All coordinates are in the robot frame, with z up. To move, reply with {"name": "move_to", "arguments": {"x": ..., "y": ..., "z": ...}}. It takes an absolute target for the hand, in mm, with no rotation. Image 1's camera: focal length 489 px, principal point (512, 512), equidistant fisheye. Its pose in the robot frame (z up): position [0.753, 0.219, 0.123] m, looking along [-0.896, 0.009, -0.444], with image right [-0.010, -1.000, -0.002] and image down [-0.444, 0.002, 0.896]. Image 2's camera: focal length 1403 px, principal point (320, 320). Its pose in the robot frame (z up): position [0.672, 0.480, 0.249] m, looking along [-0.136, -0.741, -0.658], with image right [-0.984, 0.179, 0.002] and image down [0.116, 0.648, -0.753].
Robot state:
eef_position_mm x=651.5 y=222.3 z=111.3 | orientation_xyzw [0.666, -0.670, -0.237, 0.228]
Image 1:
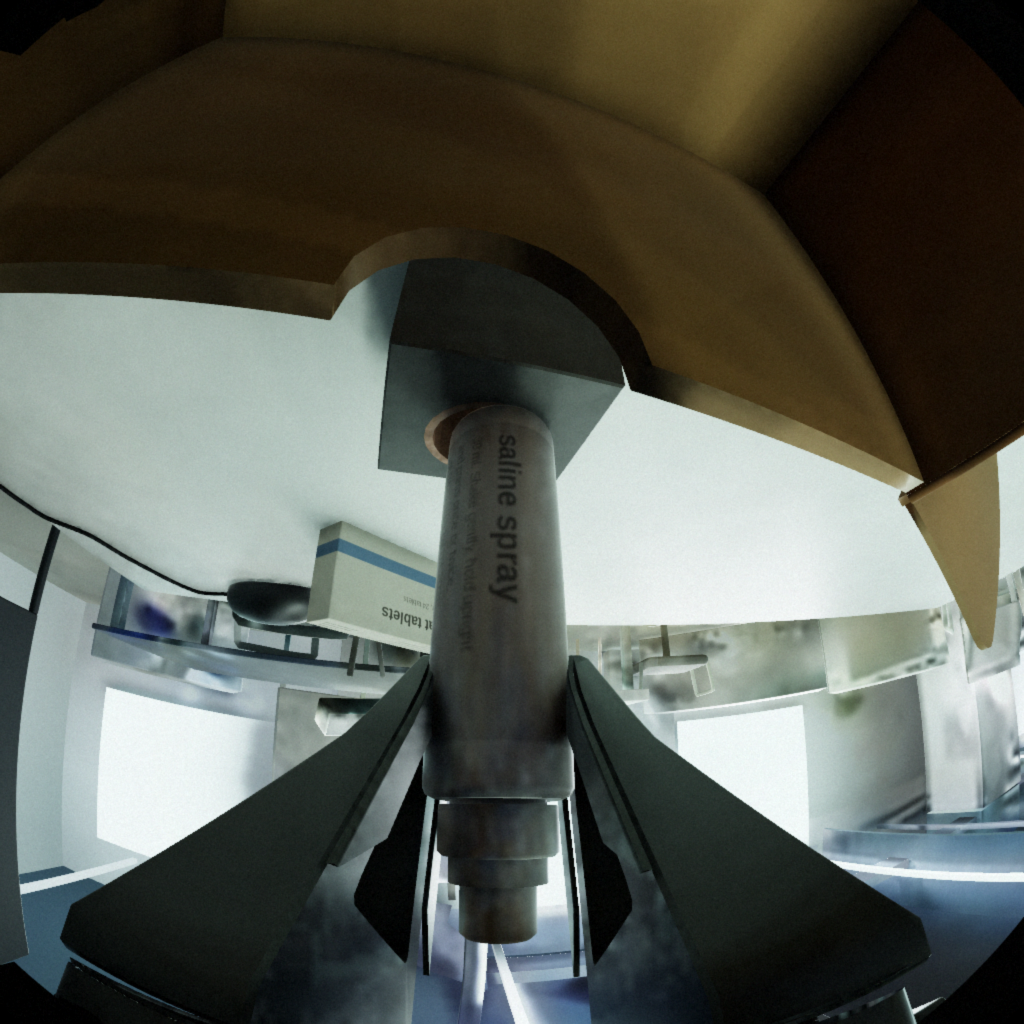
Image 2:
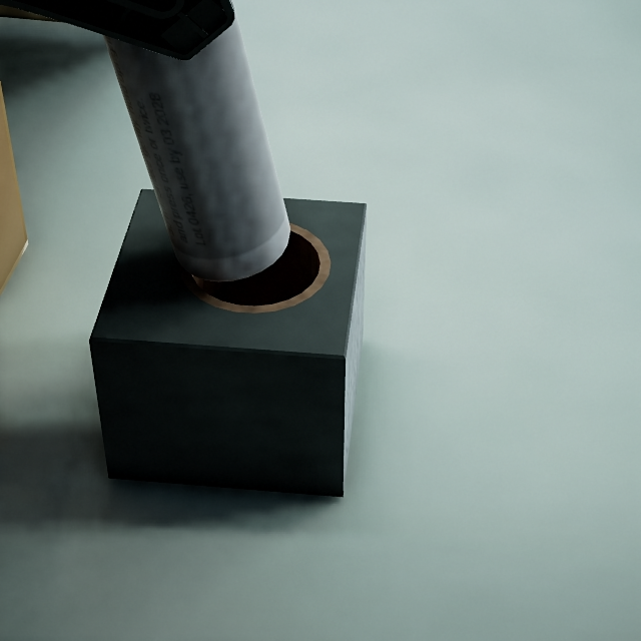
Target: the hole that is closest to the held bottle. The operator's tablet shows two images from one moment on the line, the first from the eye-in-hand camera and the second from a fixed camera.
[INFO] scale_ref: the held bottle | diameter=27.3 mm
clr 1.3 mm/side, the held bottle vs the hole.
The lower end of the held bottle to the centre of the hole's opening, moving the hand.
{"name": "move_to", "arguments": {"x": 647.4, "y": 226.7, "z": 109.1}}
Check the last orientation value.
[0.666, -0.670, -0.237, 0.228]
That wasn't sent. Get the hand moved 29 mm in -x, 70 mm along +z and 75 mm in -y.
{"name": "move_to", "arguments": {"x": 622.5, "y": 147.3, "z": 181.3}}
